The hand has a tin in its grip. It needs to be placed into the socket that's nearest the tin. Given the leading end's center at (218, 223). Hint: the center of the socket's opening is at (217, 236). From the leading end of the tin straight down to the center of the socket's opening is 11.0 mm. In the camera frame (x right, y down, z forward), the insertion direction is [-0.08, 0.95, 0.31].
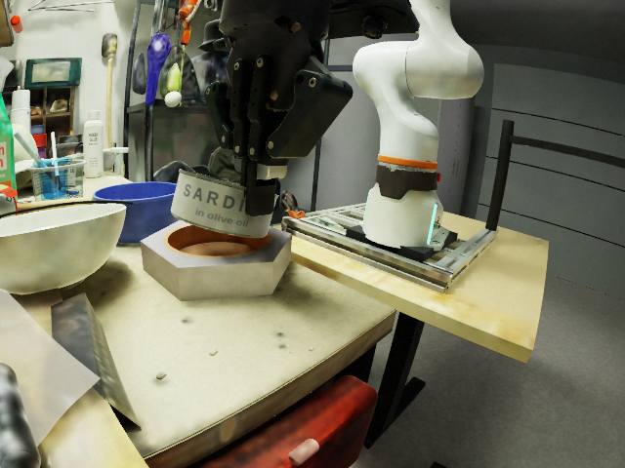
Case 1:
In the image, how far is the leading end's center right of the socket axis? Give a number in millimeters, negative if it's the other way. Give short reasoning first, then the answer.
Leading end at (218, 223), socket at (217, 236)
Gap along the axis ≈ 11.0 mm
Pushed straight in, it lands at (218, 236)
Its miss has a component of 1.0 px right
Scale that way ≈ 1.2 px/mm
Offset = 1.0 / 1.2 = 0.8 mm
Final answer: +0.8
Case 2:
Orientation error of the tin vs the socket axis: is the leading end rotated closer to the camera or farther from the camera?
closer
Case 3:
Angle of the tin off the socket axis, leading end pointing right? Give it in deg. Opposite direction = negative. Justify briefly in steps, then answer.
Leading end at (218, 223)
30 mm back along its center line: (227, 187)
If it were straight, that would be at (218, 187)
The difference has a component of 9.2 px right
At about 1.24 px/mm, that's 9.2 / 1.24 = 7.4 mm
Its top leans asin(7.4 / 30) = 14° that way, so its leading end points left
Final answer: -14
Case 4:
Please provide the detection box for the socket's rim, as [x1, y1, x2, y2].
[167, 222, 267, 256]
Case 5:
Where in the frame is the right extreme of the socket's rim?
(267, 235)
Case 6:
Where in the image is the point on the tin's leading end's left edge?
(170, 211)
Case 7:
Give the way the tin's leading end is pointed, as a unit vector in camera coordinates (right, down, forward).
[-0.28, 0.96, 0.10]
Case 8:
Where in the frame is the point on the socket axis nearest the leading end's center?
(217, 223)
